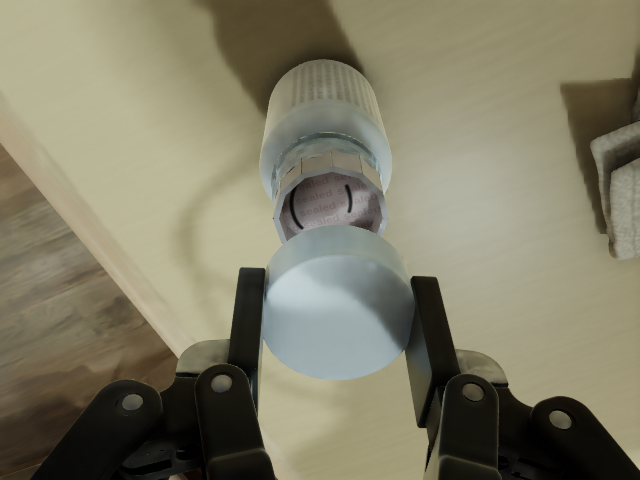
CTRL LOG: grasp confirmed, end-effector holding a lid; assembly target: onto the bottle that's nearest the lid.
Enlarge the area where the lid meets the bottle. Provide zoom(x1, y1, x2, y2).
zoom(210, 90, 530, 410)
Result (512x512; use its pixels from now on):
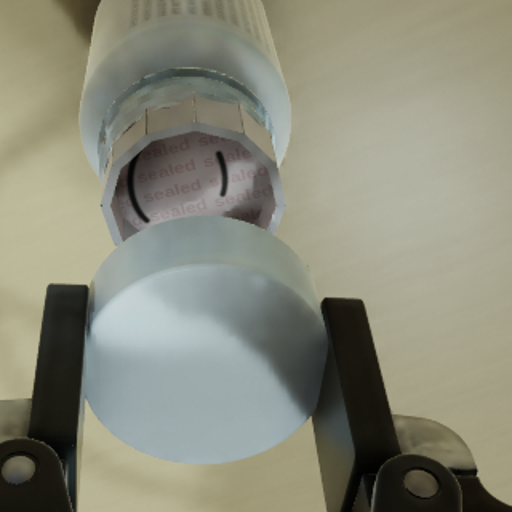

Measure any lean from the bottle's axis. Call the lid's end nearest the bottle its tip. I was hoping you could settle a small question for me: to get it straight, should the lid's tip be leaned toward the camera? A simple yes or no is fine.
Yes

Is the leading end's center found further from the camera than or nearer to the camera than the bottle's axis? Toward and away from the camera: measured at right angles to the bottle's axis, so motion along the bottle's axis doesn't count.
further

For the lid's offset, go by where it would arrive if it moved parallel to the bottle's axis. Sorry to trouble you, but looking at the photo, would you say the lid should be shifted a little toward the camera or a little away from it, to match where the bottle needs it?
toward

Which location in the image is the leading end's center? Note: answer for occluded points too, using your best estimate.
x=201, y=317

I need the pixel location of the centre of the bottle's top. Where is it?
x=193, y=205

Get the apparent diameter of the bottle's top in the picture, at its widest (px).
185 px

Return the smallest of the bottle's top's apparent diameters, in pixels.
156 px

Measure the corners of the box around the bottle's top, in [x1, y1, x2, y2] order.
[101, 122, 286, 280]

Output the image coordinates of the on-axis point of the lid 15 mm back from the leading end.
x=204, y=366

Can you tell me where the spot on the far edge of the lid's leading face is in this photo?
x=207, y=407

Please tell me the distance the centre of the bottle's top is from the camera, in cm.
19.4 cm

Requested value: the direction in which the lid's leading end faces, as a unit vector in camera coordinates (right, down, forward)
[-0.02, -0.50, 0.86]

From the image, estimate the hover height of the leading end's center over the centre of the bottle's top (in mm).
26 mm

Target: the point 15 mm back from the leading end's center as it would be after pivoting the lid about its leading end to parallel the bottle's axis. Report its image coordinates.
x=205, y=370

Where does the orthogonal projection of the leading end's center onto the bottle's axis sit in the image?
x=198, y=279

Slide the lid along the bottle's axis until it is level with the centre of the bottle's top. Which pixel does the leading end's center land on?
x=196, y=241
